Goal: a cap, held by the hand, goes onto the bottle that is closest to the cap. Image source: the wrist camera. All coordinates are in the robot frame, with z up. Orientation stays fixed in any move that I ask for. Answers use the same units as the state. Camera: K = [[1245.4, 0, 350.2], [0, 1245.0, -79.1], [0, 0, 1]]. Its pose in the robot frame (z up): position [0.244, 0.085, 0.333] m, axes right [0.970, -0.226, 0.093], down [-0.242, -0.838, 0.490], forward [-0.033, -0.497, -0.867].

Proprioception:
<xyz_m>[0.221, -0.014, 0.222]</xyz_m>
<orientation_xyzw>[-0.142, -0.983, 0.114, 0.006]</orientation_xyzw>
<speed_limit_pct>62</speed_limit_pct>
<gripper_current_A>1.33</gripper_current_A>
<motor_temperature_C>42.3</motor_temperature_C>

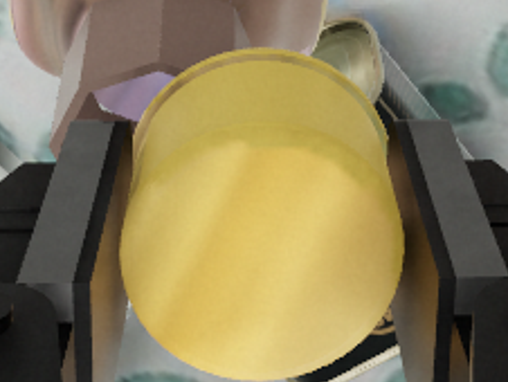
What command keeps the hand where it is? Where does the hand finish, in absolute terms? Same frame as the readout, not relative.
[0.221, -0.014, 0.222]
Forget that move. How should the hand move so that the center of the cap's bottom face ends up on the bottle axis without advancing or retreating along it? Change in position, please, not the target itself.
[-0.013, 0.003, 0.000]
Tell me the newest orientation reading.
[-0.142, -0.983, 0.114, 0.006]
